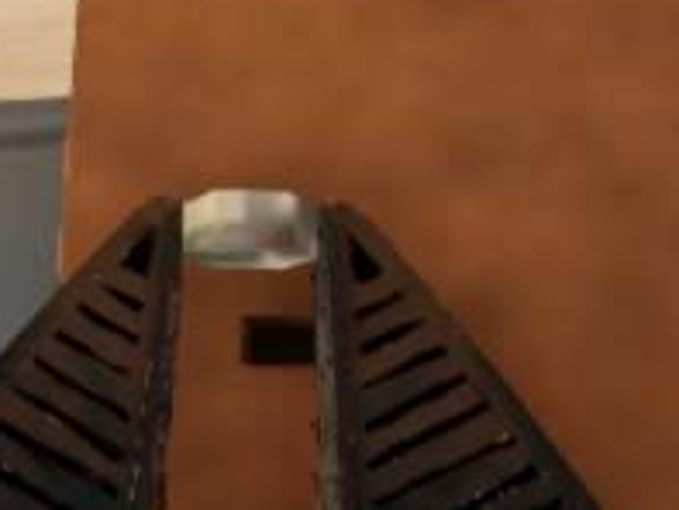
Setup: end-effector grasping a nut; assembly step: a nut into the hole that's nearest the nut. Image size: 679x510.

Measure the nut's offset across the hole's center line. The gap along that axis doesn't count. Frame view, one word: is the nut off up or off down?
up

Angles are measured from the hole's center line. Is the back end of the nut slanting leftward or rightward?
It slants rightward.

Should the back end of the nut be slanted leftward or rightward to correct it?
It should be slanted leftward.
